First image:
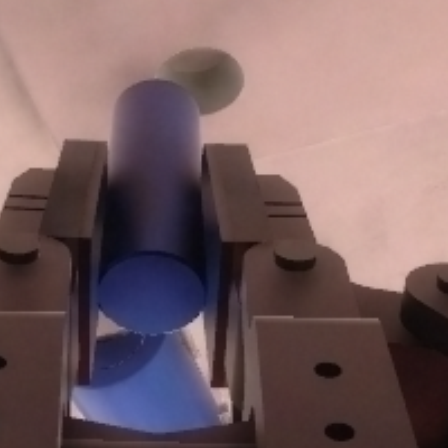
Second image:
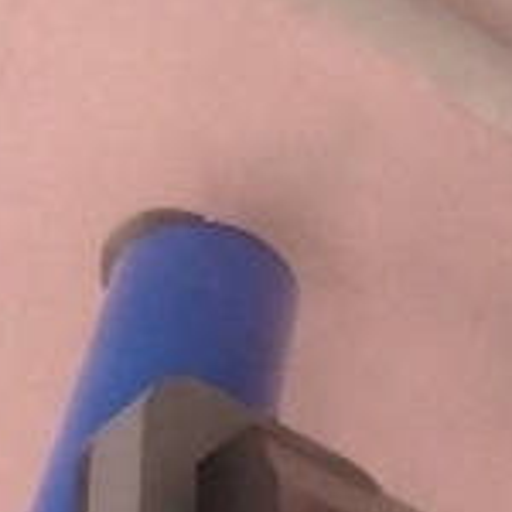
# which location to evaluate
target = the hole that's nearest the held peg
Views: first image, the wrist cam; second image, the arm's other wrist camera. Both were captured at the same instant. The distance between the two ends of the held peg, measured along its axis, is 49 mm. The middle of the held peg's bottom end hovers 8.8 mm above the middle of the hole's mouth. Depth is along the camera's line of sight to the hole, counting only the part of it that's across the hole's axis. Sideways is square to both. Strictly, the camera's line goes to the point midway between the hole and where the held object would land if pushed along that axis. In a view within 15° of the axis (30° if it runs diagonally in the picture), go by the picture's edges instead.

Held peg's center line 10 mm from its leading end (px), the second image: (185, 373)
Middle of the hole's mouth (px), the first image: (199, 83)
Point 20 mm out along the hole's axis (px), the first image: (210, 158)
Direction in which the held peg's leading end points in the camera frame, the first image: [0.03, -0.46, 0.89]

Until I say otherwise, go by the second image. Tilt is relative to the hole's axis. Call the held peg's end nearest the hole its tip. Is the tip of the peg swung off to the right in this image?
No.

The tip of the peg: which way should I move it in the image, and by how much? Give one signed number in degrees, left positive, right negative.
-13°

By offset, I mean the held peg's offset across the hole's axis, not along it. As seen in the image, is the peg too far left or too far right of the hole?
Too far right

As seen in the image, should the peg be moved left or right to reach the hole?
Left
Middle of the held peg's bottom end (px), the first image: (156, 116)
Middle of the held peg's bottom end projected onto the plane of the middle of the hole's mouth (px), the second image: (243, 242)
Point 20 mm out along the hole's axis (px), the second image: (91, 420)
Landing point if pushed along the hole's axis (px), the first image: (153, 84)
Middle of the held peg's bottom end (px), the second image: (206, 294)

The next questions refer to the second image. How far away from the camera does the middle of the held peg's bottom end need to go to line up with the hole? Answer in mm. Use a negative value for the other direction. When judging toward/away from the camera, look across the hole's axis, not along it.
+8.5

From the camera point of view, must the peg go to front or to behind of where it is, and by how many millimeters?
To behind, 8.5 mm
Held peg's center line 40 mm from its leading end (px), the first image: (152, 254)
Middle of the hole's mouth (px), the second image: (184, 291)
